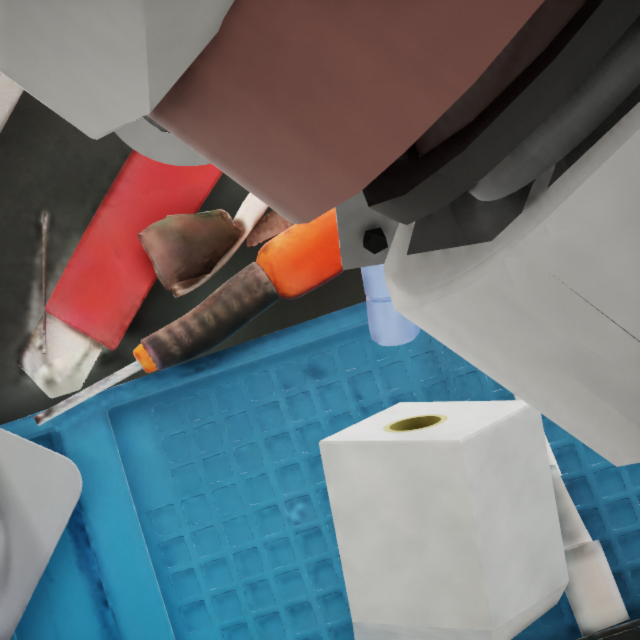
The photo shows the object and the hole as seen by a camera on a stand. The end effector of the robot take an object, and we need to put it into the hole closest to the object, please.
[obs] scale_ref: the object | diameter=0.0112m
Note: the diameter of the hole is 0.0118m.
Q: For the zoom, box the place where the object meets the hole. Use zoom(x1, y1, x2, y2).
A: zoom(320, 280, 520, 480)
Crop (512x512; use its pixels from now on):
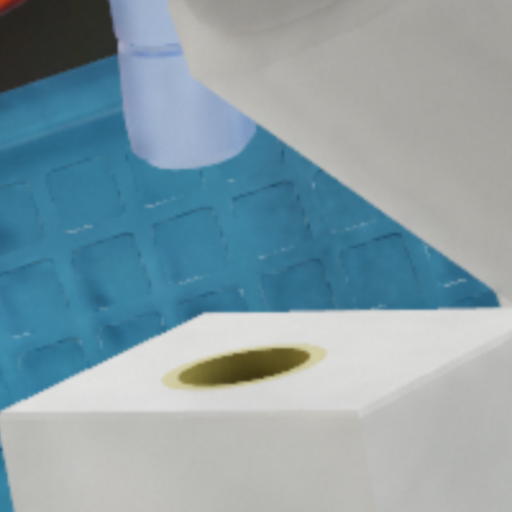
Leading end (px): x=195, y=152
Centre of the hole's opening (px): x=244, y=366
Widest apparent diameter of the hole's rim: 135 px
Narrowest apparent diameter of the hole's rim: 30 px
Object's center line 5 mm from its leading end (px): x=186, y=97
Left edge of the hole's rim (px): x=177, y=378
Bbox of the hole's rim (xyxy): [177, 348, 310, 385]
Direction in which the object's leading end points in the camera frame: [0.17, 0.94, 0.30]
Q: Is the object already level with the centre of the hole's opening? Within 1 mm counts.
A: No
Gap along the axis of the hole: 20.2 mm
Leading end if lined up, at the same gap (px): x=203, y=143
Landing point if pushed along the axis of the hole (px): x=236, y=376
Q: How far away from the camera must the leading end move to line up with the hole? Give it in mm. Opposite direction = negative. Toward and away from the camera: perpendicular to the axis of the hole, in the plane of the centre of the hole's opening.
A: 3.3
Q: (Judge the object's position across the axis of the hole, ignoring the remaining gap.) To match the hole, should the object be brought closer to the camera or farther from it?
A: Farther
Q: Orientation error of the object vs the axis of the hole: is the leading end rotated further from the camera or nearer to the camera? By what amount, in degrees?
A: 8 degrees further
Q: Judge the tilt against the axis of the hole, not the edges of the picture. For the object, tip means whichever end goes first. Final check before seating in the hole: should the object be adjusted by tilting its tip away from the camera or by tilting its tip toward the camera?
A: It should be adjusted by tilting its tip 8° toward the camera.
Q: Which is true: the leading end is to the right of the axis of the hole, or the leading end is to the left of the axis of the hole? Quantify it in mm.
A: 0.8 mm left
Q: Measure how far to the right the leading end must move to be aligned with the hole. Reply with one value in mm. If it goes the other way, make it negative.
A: 0.8
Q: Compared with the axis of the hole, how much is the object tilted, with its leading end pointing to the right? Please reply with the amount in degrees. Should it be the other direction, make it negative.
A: -1
